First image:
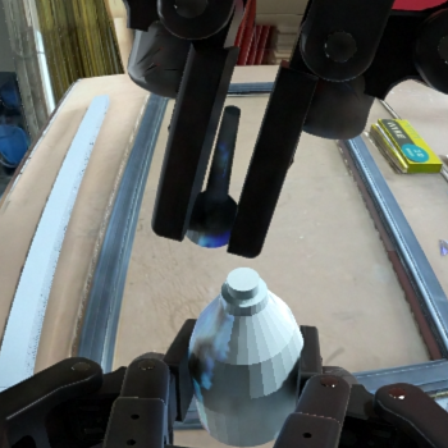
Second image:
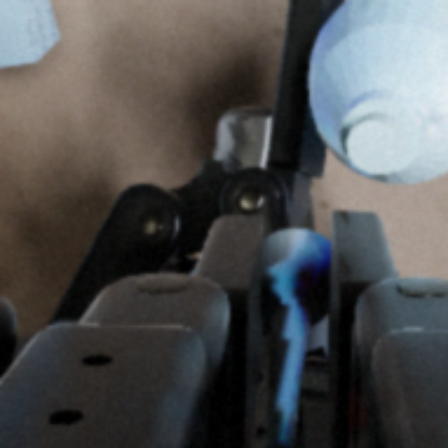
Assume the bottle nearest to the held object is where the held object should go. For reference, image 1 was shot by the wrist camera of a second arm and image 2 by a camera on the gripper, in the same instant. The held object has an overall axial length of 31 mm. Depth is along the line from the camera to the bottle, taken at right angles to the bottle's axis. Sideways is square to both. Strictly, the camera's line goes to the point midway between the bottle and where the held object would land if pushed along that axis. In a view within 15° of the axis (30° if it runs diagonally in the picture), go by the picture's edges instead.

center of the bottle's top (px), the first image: [243, 278]
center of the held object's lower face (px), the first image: [211, 225]
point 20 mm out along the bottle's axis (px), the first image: [241, 221]
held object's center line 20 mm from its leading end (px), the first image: [222, 156]
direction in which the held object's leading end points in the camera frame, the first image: [-0.26, 0.62, 0.74]
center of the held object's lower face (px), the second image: [295, 268]
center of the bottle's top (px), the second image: [374, 147]
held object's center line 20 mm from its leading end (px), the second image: [284, 373]
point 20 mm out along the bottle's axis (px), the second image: [345, 203]
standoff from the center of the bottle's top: 24.9 mm
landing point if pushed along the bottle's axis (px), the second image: [337, 191]
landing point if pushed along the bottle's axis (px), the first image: [218, 299]
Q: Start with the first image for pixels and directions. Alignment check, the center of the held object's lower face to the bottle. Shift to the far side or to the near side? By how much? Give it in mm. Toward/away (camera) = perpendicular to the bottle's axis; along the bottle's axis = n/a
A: 6.9 mm to the far side
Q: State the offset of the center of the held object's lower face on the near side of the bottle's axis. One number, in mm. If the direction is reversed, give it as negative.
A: 6.9
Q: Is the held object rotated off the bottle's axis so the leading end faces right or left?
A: left
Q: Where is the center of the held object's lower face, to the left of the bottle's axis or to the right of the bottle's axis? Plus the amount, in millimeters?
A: 7.1 mm left
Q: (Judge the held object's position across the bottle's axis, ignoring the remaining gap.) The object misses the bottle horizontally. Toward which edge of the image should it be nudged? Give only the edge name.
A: right
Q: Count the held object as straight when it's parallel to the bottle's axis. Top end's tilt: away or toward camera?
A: toward
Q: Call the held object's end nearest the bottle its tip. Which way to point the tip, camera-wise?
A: Toward the camera.
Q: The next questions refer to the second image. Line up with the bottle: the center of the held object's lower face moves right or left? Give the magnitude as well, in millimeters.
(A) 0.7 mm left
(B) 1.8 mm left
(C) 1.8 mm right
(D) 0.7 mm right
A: C
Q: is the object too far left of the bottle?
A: yes
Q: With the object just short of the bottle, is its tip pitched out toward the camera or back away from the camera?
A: Out toward the camera
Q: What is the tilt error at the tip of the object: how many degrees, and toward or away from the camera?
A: 3° toward the camera
